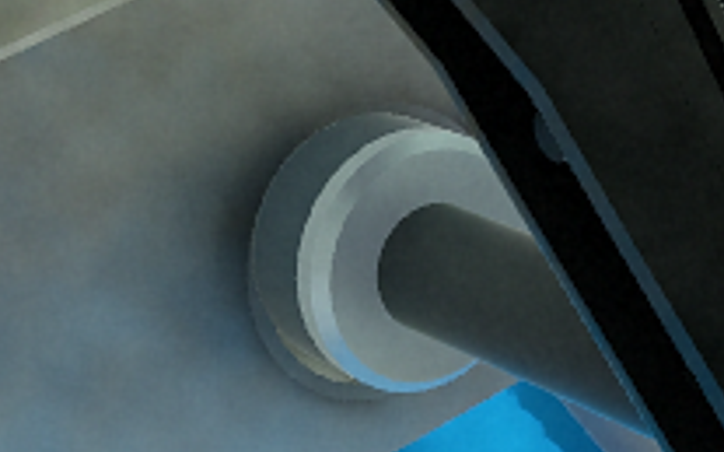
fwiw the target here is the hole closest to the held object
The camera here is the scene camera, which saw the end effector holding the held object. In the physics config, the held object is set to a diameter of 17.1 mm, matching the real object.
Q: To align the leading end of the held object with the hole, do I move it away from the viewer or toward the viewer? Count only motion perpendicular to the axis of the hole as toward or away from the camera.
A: Away
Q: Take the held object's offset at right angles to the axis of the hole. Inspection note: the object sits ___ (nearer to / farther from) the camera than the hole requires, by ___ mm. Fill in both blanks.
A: Nearer to, 3.4 mm
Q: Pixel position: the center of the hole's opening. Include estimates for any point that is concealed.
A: x=379, y=253
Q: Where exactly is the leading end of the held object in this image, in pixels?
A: x=356, y=235
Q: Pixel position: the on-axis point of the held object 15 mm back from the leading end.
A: x=486, y=289
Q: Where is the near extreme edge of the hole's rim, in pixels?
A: x=274, y=210
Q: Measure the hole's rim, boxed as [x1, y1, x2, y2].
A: [263, 120, 489, 383]
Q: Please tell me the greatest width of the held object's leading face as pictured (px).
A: 256
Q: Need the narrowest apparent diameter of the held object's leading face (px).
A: 207
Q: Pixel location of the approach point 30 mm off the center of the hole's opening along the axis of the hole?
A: x=661, y=368
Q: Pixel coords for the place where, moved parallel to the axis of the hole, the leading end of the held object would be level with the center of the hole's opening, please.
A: x=344, y=231
